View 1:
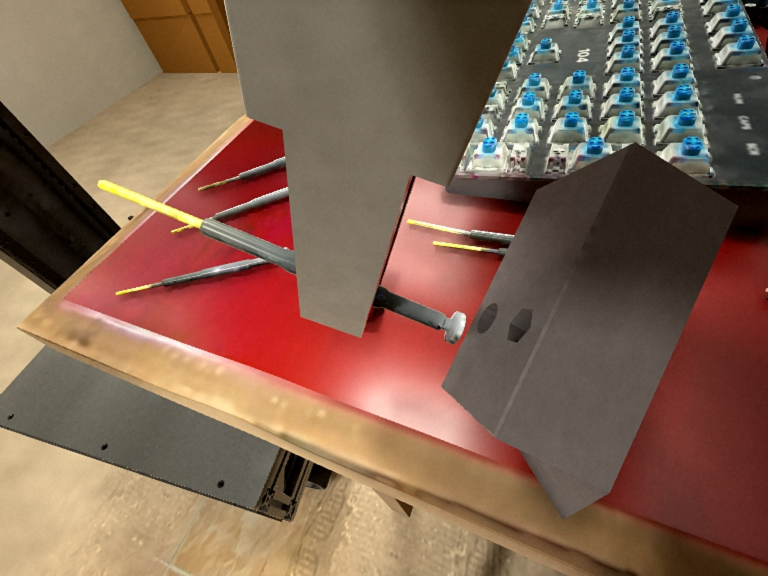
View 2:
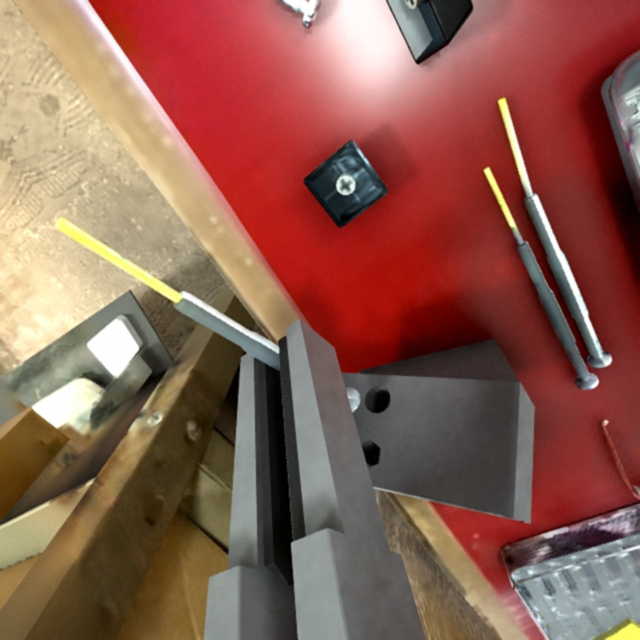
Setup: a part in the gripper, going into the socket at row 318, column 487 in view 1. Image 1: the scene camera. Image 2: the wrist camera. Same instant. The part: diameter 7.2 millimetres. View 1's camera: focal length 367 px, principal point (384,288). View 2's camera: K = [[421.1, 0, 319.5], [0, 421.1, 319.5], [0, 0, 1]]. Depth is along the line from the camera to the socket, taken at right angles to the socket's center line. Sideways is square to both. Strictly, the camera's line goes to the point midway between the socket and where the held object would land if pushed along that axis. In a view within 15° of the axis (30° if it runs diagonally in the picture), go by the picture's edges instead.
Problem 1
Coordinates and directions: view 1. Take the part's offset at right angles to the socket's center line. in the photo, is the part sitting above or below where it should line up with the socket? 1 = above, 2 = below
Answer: 2
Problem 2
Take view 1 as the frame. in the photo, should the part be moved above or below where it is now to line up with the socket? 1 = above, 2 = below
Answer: 1
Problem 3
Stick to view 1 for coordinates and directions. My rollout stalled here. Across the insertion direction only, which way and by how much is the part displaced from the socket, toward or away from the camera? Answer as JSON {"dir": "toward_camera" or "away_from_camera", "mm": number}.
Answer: {"dir": "toward_camera", "mm": 3}
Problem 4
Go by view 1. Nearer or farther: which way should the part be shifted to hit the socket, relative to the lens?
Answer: Farther
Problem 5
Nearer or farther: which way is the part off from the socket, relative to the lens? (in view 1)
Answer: Nearer
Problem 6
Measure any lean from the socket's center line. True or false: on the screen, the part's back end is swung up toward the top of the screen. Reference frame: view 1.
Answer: False
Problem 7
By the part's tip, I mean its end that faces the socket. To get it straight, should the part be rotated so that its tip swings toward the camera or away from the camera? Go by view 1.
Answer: Away from the camera
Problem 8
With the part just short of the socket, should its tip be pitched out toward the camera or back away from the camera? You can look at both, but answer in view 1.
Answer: Back away from the camera
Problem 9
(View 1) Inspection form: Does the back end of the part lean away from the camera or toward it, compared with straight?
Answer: The back end leans 2.7° away from the camera.
